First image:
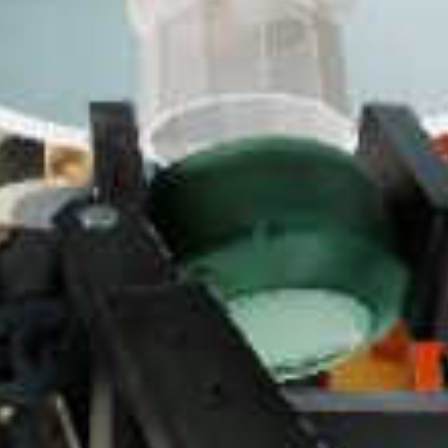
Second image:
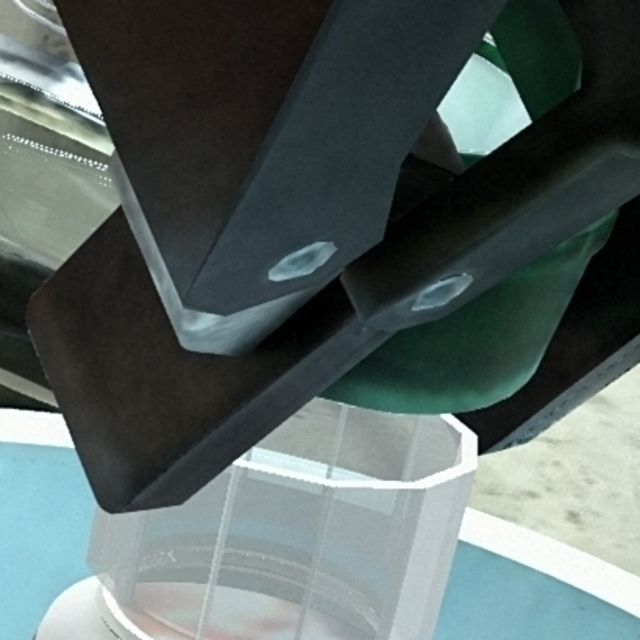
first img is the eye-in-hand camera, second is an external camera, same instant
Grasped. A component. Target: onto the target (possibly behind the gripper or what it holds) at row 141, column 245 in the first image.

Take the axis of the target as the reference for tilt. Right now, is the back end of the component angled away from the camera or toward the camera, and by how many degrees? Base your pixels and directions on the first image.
Toward the camera, 14.2 degrees
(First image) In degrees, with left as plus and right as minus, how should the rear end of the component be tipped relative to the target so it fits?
+7.8°
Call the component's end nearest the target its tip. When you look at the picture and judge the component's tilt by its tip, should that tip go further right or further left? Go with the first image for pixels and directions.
The tip should go further right.
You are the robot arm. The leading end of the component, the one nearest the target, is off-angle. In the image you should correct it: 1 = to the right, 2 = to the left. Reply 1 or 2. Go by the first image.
1
